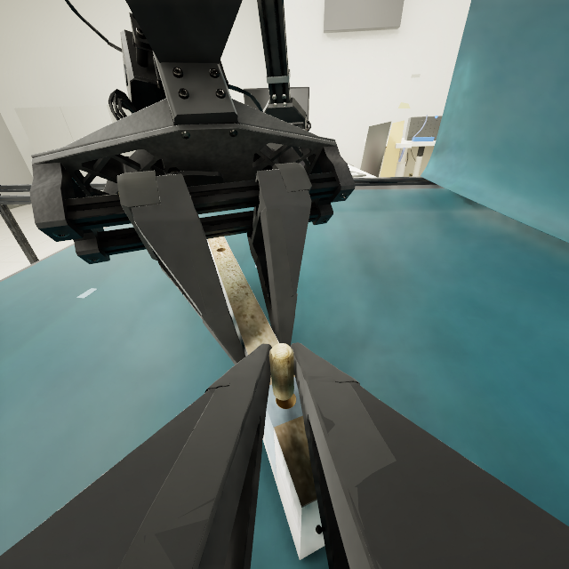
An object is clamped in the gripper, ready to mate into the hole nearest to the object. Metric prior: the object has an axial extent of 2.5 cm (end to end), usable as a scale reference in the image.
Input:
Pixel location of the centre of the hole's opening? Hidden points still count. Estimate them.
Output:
(286, 399)
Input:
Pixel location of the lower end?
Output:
(283, 392)
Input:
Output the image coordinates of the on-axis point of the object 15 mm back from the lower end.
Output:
(282, 369)
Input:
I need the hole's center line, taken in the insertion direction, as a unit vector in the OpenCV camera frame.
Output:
[0.03, 0.85, 0.52]
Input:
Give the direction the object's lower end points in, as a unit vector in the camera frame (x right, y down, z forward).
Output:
[0.03, 0.79, 0.61]
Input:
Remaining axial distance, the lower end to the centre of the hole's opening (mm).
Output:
5 mm
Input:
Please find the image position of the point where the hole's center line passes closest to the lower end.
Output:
(285, 391)
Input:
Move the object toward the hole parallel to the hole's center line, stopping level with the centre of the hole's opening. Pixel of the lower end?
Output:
(283, 400)
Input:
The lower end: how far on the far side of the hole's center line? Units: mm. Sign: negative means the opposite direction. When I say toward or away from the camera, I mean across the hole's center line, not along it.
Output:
0
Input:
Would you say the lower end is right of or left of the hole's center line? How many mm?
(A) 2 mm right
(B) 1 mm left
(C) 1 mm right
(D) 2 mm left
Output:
B
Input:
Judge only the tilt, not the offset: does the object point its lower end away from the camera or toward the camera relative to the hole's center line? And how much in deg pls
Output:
Away, 6°
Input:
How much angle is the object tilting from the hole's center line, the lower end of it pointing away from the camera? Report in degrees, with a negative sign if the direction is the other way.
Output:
6
